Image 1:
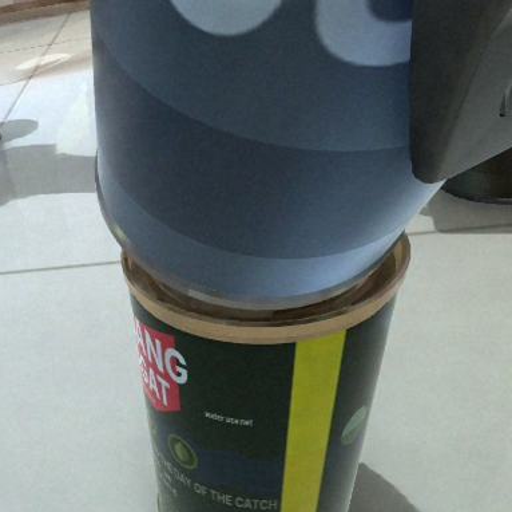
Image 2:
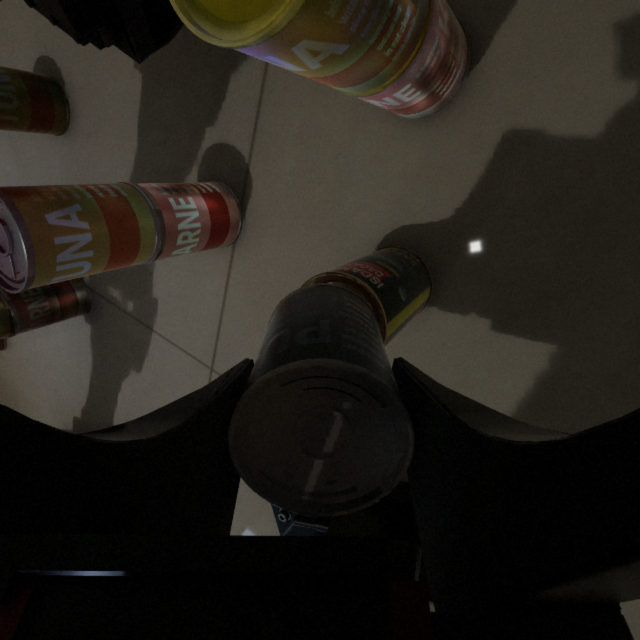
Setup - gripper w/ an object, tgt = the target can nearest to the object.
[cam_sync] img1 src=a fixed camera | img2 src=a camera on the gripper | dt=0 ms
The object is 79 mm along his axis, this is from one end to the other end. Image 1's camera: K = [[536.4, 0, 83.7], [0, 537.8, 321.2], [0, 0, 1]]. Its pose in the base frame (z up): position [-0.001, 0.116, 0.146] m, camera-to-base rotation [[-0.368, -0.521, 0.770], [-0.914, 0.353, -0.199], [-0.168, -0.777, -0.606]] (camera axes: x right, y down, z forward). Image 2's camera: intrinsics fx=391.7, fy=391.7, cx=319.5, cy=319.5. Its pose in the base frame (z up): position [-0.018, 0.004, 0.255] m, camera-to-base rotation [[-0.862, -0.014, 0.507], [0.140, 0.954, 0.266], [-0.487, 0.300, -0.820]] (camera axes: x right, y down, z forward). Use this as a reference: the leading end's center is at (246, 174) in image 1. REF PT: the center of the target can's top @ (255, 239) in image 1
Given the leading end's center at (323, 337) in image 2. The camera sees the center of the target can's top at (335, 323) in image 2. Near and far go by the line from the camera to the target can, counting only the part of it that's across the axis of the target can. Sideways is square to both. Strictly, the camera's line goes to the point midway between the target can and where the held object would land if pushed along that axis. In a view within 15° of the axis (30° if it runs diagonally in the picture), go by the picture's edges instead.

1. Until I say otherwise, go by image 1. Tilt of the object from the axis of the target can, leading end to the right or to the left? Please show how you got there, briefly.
Leading end at (246, 174)
20 mm back along its center line: (276, 81)
If it were straight, that would be at (248, 52)
The difference has a component of 29.2 px to the right
At about 7.12 px/mm, that's 29.2 / 7.12 = 4.1 mm
Its back end leans asin(4.1 / 20) = 12° that way, so its leading end points to the left
Final answer: Left

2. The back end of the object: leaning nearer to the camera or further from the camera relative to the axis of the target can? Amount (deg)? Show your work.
If it were straight, the object would be seen about 66° from end-on
It's seen about 41° from end-on
Its back end leans 66 - 41 = 25° nearer to the camera, so its leading end points further from the camera
Final answer: 25° nearer

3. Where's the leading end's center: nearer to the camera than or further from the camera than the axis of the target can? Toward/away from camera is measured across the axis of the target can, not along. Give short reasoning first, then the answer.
Image 1: leading end at (246, 174), target can at (255, 239)
Image 2: leading end at (323, 337), target can at (335, 323)
Let g be the gap along the axis, d the offset away from image 1's camera, and s the offset to the right in image 1
s ≈ -1.8 mm
In image 1 it looks 11.3 mm out along the axis: 0.86 g + 0.51 d = 11.3
In image 2 it looks 2.1 mm across the axis (down is positive): -0.92 d - 0.39 s = 2.1
Solving: g = 14.0 mm, d = -1.5 mm
Final answer: Nearer
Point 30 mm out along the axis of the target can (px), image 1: (259, 75)
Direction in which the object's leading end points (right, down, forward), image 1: [0.05, 0.42, 0.91]
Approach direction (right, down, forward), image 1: [0.17, 0.78, 0.61]
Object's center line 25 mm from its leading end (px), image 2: (322, 361)
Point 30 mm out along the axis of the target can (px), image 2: (305, 344)
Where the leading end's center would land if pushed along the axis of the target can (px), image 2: (336, 328)
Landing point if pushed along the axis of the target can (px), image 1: (245, 243)

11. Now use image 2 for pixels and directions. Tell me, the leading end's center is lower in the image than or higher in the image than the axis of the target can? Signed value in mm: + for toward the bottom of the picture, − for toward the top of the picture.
2.1

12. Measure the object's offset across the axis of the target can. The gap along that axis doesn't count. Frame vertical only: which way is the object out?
Toward the bottom
